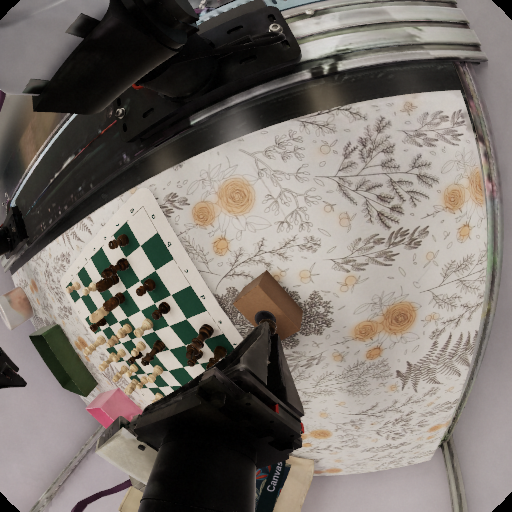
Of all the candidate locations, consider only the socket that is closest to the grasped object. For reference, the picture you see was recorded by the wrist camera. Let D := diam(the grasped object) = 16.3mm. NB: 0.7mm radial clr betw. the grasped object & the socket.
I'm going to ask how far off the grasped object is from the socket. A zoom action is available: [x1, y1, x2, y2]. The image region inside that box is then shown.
[220, 270, 320, 370]
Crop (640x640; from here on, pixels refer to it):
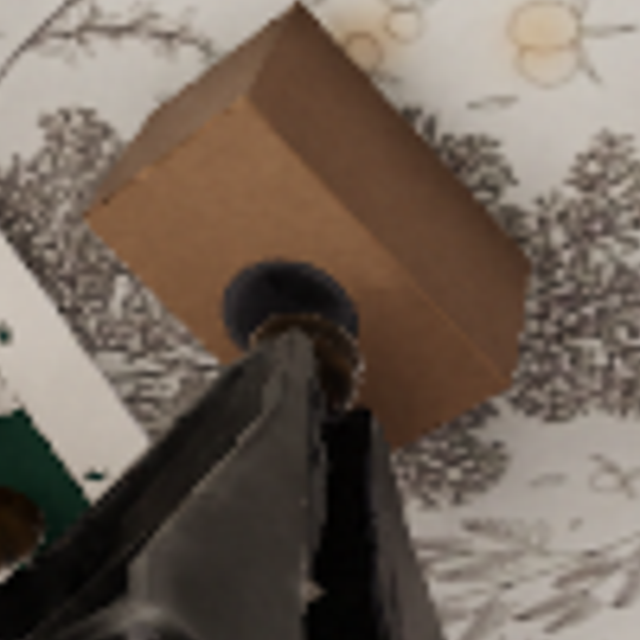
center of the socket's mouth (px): [289, 318]
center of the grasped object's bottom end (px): [305, 358]
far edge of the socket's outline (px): [273, 360]
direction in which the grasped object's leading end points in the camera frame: [0.21, -0.37, 0.90]
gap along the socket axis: 16.6 mm
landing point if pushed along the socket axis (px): [328, 294]
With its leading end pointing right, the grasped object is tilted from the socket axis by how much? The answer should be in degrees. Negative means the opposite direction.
-3.0
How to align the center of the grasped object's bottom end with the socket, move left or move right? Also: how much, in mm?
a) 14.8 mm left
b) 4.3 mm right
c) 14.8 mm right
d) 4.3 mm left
d
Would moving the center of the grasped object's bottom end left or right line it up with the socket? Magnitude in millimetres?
4.3 mm left
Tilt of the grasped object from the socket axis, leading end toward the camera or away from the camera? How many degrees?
1.9° toward
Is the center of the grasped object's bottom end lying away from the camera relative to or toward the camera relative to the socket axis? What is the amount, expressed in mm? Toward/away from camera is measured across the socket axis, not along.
6.8 mm toward
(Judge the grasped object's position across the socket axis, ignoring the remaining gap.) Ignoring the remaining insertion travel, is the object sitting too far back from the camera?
No.
